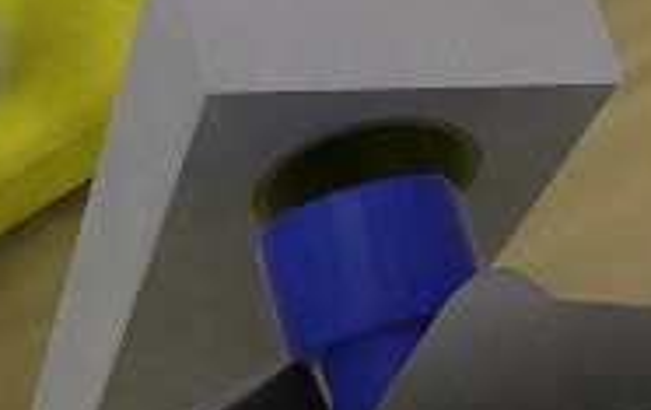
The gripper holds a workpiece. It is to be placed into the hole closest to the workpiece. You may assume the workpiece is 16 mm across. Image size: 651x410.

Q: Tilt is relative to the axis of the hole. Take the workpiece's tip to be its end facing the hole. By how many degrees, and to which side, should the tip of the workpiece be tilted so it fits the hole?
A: 3° to the right
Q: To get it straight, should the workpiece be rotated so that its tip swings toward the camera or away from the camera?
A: Away from the camera
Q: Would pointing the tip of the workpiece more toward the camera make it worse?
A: Yes
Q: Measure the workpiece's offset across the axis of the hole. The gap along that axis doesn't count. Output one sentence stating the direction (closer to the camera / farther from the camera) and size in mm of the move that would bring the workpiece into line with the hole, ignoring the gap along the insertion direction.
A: Move it 5.5 mm farther from the camera.
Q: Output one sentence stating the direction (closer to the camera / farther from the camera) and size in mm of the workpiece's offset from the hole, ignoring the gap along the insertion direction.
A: The workpiece is 5.5 mm closer to the camera.
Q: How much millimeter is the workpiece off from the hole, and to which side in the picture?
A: 1.6 mm to the left
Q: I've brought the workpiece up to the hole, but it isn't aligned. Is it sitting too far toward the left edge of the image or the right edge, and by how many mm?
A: The left edge, 1.6 mm
